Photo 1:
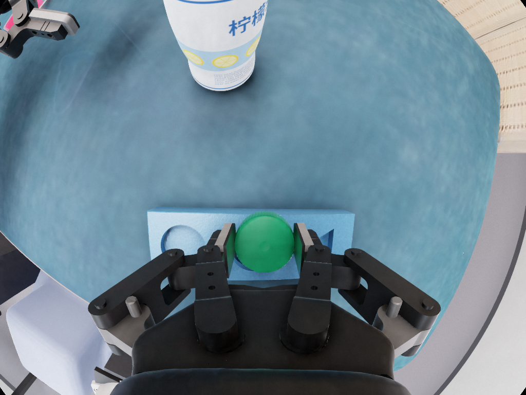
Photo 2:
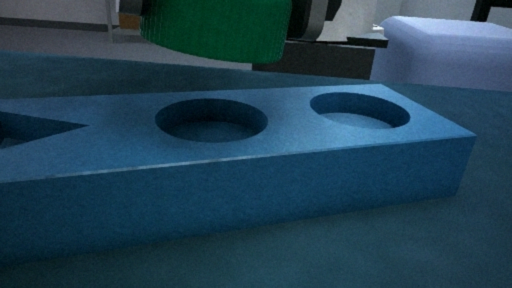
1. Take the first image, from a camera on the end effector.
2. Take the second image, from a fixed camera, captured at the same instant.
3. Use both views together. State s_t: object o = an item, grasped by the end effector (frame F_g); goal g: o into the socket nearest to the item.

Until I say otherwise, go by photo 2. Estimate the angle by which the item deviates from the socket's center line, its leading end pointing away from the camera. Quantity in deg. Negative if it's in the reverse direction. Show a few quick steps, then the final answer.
If it were straight, the item would be seen about 78° from end-on
It's seen about 79° from end-on
Its tail end leans 79 - 78 = 1° away from the camera, so its leading end points towards the camera
Answer: -1
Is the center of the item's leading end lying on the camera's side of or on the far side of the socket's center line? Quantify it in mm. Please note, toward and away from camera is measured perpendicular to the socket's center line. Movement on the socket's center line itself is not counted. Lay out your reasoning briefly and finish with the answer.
Photo 2: leading end at (212, 43), socket at (212, 117)
Photo 1: leading end at (264, 238), socket at (254, 249)
Let g be the gap along the axis, d the offset away from photo 2's camera, and s the offset to the right in photo 2
s ≈ -0.2 mm
In photo 2 it looks 22.1 mm out along the axis: 0.92 g + 0.39 d = 22.1
In photo 1 it looks -5.7 mm out along the axis: 0.34 g + 0.84 d - 0.43 s = -5.7
Solving: g = 32.5 mm, d = -20.1 mm
Answer: camera's side, 20.1 mm
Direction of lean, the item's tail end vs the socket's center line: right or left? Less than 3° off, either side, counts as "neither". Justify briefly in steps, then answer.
Leading end at (212, 43)
10 mm back along its center line: (217, 8)
If it were straight, that would be at (213, 7)
The difference has a component of 4.5 px right
At about 3.52 px/mm, that's 4.5 / 3.52 = 1.3 mm
Its tail end leans asin(1.3 / 10) = 7° that way, so its leading end points left
Answer: right
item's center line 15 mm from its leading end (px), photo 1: (264, 244)
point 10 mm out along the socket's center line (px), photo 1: (255, 253)
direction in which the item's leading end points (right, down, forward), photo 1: [0.01, -0.09, 1.00]
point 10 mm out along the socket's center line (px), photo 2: (212, 92)
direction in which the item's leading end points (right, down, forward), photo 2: [-0.19, 0.89, 0.41]
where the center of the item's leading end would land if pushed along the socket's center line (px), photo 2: (211, 141)
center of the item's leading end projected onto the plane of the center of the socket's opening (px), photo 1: (259, 228)
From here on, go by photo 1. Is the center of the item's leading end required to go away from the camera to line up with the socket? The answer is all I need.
yes
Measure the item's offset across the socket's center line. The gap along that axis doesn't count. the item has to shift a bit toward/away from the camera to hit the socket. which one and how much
away, 17.0 mm
